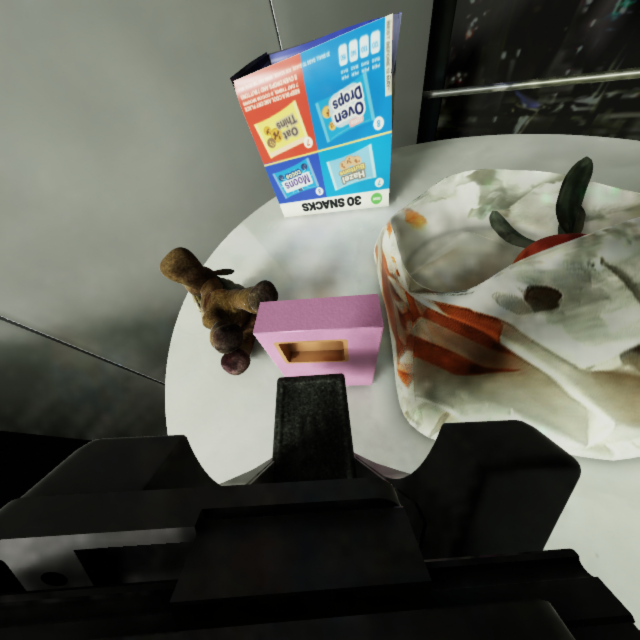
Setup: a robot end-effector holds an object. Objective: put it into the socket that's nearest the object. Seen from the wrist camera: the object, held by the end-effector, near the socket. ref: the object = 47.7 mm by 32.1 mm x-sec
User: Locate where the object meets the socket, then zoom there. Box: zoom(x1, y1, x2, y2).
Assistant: zoom(210, 270, 450, 510)
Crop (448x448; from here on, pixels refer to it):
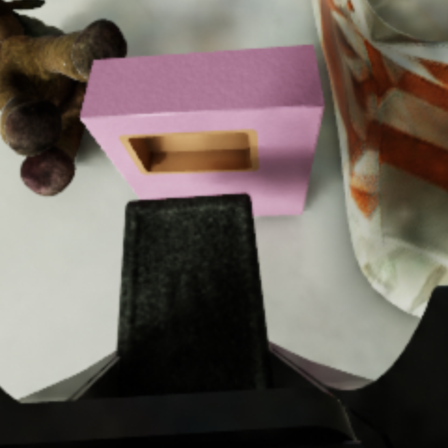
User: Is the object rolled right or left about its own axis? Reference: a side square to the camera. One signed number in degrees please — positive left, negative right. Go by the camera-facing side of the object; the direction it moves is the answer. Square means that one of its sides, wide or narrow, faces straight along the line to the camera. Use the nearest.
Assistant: +4
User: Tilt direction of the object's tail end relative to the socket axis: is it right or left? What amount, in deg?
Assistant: 4° right
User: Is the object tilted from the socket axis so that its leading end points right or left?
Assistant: Left
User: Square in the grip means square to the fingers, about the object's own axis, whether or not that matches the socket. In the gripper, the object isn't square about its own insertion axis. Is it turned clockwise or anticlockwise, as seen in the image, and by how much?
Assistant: anticlockwise, 4°
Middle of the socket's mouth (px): [192, 154]
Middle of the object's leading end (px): [190, 208]
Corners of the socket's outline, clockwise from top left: [126, 137], [248, 132], [251, 169], [147, 172]
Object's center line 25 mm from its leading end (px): [192, 274]
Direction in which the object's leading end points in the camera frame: [-0.05, -0.82, 0.56]
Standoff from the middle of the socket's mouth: 24.6 mm
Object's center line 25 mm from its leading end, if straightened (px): [187, 274]
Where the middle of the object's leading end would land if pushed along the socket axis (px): [193, 154]
